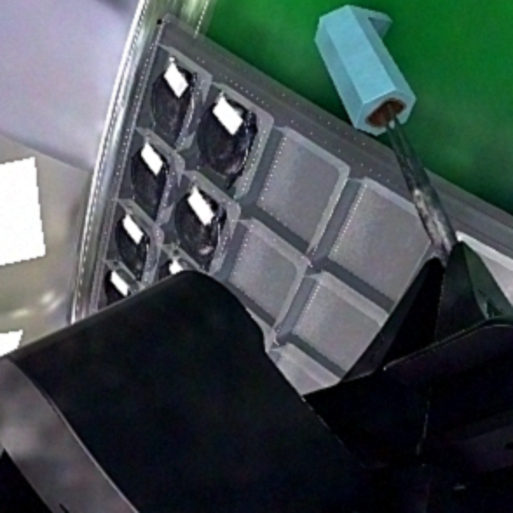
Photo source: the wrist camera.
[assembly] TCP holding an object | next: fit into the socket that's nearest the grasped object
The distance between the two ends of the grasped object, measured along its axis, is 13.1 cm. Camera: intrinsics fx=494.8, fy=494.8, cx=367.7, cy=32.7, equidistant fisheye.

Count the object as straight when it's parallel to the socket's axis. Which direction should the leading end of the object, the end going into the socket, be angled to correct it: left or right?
left
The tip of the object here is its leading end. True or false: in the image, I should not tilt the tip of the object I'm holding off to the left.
False
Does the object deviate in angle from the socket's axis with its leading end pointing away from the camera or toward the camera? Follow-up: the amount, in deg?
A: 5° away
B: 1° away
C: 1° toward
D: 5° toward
D
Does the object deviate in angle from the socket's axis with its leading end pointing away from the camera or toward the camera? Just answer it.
Toward
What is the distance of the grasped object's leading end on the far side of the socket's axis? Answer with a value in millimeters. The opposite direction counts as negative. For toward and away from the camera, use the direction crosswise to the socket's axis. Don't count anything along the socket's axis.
-4.1
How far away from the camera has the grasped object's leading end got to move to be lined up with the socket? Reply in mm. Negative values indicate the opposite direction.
4.1
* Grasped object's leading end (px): [385, 109]
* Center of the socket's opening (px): [385, 113]
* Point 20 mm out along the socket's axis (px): [405, 150]
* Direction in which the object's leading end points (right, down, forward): [-0.33, -0.69, 0.65]
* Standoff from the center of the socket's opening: 1.1 mm
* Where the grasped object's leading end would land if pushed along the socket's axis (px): [384, 107]
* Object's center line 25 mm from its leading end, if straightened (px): [411, 157]
